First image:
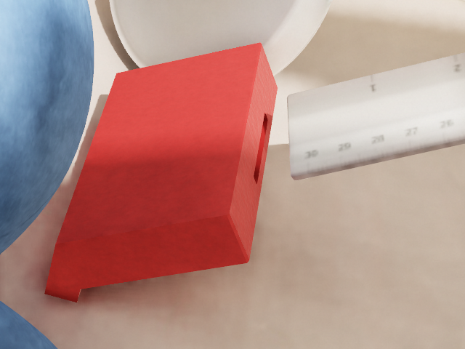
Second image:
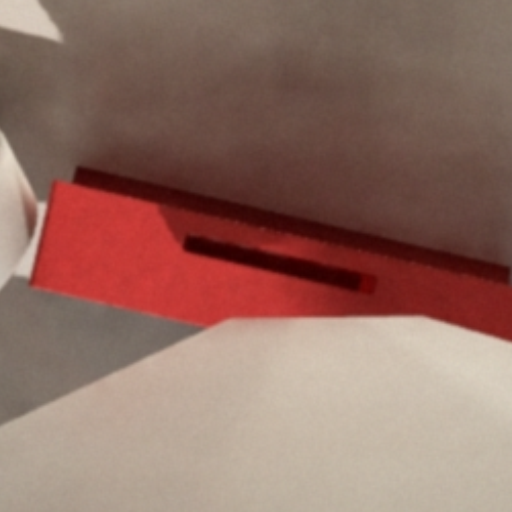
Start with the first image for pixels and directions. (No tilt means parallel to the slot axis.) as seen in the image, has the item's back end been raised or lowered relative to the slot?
it's been raised.
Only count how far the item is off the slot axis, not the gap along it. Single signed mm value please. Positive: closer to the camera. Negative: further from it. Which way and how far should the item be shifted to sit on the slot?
-12.3
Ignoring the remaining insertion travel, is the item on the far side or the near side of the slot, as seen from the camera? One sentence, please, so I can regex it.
It is on the near side.
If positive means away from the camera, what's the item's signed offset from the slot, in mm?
-12.3 mm
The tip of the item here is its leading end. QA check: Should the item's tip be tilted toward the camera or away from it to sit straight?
The tip should be tilted 3° away from the camera.
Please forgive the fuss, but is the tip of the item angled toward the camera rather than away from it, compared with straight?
Yes
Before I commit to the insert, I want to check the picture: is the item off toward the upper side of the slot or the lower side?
It's off toward the upper side in the picture.
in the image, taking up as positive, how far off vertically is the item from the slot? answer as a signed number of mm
+1.4 mm
